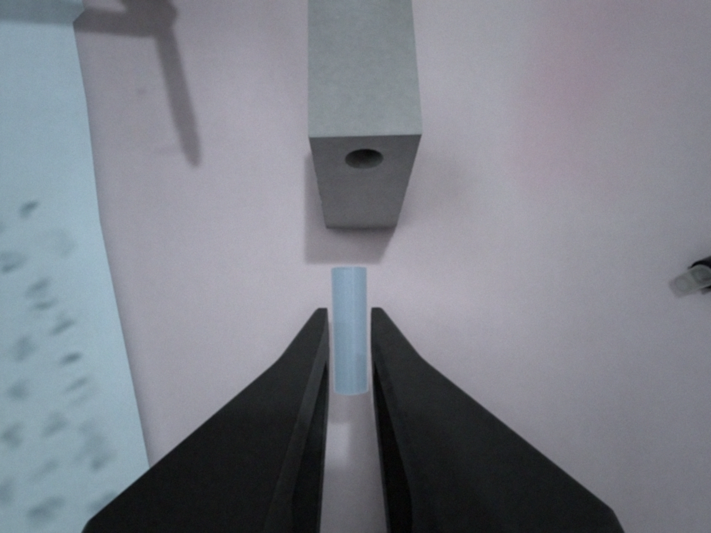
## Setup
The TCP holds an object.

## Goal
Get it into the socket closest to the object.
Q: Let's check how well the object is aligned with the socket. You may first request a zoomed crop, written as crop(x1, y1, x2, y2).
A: crop(110, 90, 490, 470)
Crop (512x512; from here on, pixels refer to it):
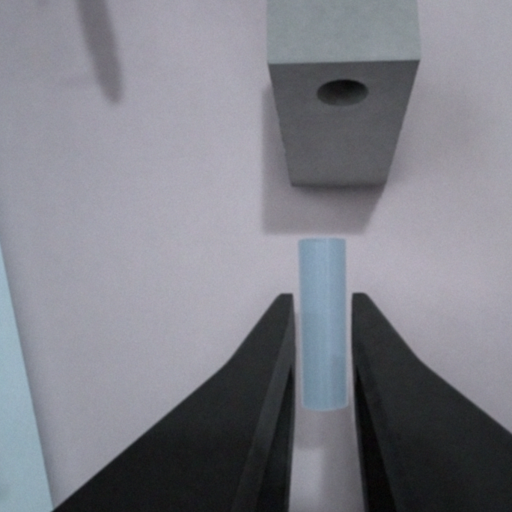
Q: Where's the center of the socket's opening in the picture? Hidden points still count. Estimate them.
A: (342, 93)
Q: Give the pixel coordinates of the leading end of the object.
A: (321, 237)
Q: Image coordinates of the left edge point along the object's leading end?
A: (297, 238)
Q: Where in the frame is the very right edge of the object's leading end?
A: (346, 237)
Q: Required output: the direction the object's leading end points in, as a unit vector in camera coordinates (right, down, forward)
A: [-0.02, -1.00, 0.09]
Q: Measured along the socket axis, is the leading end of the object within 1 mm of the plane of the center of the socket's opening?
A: No
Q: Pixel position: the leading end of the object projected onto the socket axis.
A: (347, 224)
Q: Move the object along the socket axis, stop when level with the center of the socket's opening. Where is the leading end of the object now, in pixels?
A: (318, 115)
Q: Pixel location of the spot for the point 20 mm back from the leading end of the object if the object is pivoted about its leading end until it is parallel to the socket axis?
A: (324, 336)
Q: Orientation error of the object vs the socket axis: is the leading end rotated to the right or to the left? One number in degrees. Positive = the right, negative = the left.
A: 1
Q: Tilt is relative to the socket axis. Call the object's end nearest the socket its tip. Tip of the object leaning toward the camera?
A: Yes
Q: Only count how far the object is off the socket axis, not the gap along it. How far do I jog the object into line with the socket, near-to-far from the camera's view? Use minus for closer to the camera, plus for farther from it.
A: -8.8 mm
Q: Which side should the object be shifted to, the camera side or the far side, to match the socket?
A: The camera side, 8.8 mm.
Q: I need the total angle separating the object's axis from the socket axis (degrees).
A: 10
